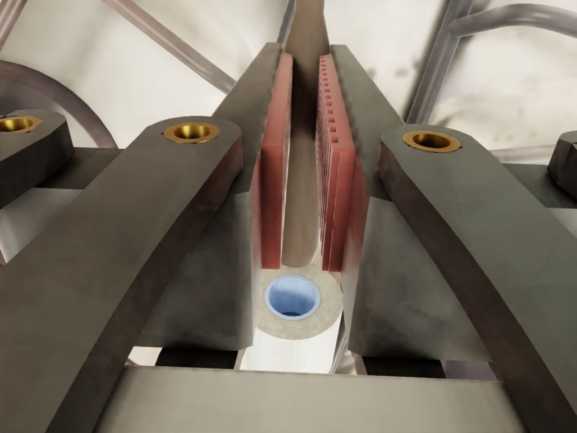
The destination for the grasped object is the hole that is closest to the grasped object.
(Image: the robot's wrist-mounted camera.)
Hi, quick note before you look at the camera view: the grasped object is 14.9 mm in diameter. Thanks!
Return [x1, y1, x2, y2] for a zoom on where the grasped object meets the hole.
[110, 80, 410, 380]
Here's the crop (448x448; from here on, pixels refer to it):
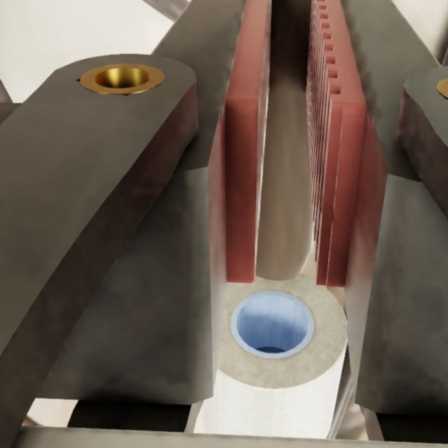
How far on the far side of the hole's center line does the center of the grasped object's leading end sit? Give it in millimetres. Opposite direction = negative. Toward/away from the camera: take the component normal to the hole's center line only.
2.0
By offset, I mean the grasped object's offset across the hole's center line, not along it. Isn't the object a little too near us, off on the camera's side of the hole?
No
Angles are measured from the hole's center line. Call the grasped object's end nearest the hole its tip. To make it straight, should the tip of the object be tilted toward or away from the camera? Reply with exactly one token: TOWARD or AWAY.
AWAY
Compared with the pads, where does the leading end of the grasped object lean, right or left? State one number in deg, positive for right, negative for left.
-1
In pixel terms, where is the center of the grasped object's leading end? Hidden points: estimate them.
(275, 269)
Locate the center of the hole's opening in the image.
(272, 323)
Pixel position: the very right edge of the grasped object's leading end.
(303, 271)
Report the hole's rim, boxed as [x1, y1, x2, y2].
[236, 295, 308, 353]
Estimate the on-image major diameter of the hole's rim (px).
72 px
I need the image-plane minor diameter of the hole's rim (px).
58 px
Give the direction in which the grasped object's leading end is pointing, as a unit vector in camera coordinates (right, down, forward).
[-0.04, 0.90, 0.44]
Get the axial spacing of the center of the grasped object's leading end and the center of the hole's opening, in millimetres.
16.2 mm
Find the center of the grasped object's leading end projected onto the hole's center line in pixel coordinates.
(275, 276)
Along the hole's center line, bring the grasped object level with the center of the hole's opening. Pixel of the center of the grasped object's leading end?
(272, 316)
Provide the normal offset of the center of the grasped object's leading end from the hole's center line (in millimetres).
2.0 mm
